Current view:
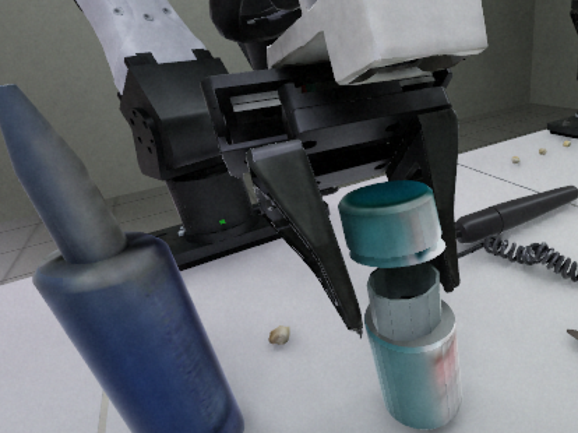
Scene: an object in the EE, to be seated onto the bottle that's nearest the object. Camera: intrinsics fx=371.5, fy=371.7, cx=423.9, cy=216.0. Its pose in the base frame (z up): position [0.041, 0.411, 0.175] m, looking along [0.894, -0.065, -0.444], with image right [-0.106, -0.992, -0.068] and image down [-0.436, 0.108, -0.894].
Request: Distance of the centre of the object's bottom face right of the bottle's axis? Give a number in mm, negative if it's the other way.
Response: -1.3
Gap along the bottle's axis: 12.8 mm
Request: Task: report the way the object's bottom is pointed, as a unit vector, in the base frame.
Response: [-0.16, -0.05, -0.99]
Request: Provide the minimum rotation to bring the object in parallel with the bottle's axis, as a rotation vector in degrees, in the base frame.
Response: [3, -9, 0]
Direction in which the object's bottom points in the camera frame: [0.13, 0.95, 0.30]
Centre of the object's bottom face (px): (396, 247)
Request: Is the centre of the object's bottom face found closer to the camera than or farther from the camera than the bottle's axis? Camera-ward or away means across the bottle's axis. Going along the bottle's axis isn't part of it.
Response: Farther
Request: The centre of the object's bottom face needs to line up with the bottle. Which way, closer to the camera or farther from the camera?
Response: Closer
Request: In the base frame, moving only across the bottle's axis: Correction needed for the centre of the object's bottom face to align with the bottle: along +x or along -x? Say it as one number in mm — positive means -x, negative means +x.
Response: +4.5
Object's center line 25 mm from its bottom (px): (386, 189)
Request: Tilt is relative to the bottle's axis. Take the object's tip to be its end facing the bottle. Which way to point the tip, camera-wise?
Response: Away from the camera.
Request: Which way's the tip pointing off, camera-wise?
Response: Toward the camera.
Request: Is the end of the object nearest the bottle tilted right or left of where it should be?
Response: right
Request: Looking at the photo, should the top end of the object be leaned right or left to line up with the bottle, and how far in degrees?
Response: Right, 2°
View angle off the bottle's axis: 55°
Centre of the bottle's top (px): (403, 278)
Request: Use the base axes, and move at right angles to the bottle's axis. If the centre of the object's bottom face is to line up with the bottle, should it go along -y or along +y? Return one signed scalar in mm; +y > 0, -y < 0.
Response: -1.4
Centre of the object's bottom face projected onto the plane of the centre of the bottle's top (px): (399, 272)
